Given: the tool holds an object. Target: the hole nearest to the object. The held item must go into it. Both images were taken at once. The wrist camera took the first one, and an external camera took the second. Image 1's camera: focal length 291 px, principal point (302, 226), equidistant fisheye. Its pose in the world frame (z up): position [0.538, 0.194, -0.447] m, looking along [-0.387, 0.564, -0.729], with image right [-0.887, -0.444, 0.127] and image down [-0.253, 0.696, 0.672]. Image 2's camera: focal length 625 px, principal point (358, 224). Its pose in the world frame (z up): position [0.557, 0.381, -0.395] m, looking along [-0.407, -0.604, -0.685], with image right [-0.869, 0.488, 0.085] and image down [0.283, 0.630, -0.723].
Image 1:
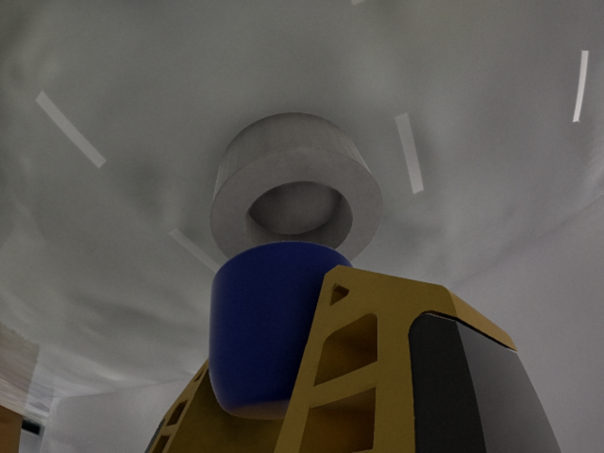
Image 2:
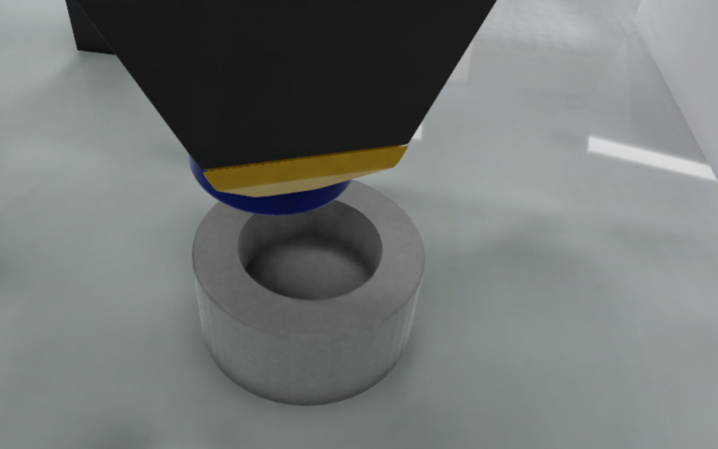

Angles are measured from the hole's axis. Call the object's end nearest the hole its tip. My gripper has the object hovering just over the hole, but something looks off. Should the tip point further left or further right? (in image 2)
Further right.
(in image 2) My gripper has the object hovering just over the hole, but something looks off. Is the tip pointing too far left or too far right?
Too far left.
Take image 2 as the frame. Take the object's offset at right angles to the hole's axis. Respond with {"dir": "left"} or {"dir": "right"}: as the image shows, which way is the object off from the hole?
{"dir": "left"}
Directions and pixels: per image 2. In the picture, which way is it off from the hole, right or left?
left
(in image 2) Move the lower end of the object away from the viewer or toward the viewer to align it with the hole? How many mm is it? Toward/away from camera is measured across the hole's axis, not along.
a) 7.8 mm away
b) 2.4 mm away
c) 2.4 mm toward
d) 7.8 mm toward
b
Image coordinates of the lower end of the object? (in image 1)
(283, 285)
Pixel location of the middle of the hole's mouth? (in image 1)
(299, 227)
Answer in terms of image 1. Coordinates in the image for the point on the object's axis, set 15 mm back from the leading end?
(289, 329)
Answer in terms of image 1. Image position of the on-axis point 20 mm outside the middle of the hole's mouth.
(305, 265)
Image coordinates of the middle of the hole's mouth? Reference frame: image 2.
(310, 243)
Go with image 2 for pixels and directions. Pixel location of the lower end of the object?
(273, 163)
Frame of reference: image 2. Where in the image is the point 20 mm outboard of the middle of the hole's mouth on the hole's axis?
(313, 194)
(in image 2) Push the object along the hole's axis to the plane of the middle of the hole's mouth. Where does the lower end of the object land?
(274, 248)
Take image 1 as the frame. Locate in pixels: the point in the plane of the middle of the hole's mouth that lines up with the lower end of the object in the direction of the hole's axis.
(276, 215)
